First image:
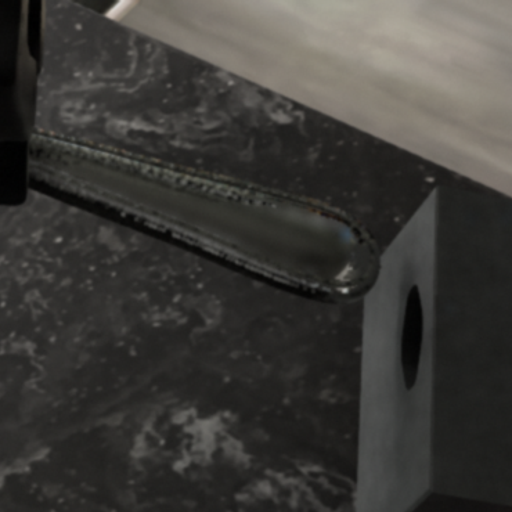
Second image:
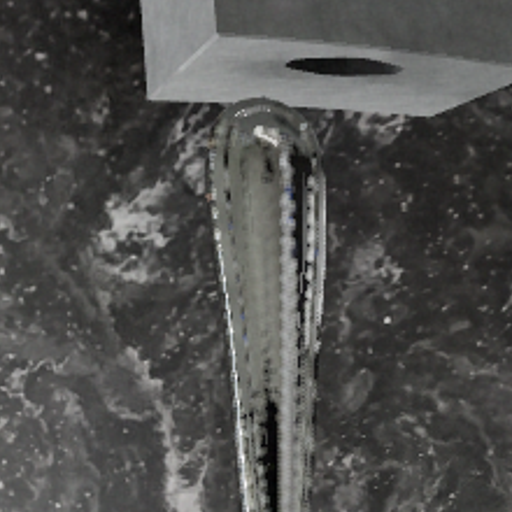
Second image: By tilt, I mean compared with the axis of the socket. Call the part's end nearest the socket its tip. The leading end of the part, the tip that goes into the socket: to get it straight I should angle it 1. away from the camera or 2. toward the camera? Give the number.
2
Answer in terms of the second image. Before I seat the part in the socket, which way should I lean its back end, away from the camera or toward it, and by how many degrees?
Away from the camera, by 7 degrees.
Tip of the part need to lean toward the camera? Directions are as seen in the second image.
Yes
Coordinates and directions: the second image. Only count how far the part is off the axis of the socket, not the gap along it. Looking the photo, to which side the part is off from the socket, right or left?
Left
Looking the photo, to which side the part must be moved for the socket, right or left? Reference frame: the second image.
Right
